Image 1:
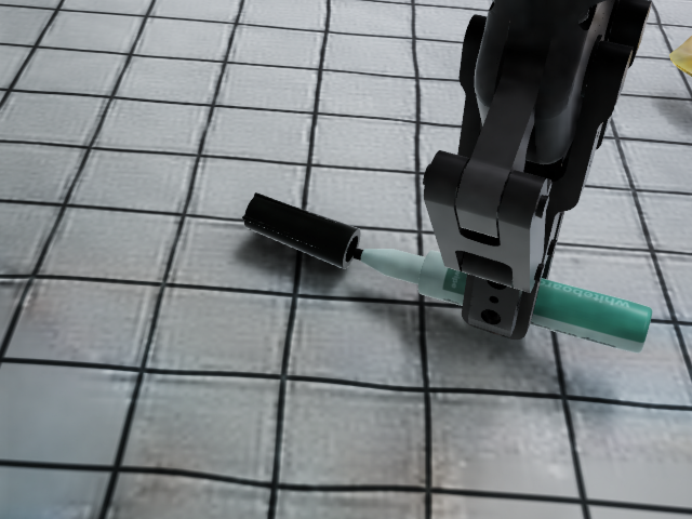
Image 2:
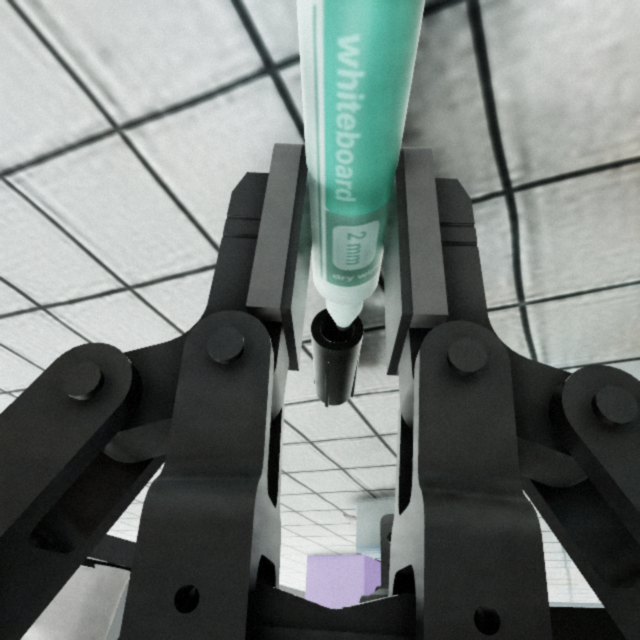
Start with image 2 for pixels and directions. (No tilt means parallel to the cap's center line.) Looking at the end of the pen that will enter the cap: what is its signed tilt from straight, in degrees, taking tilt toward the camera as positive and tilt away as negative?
-7°
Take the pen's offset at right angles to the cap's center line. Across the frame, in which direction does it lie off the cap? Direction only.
right
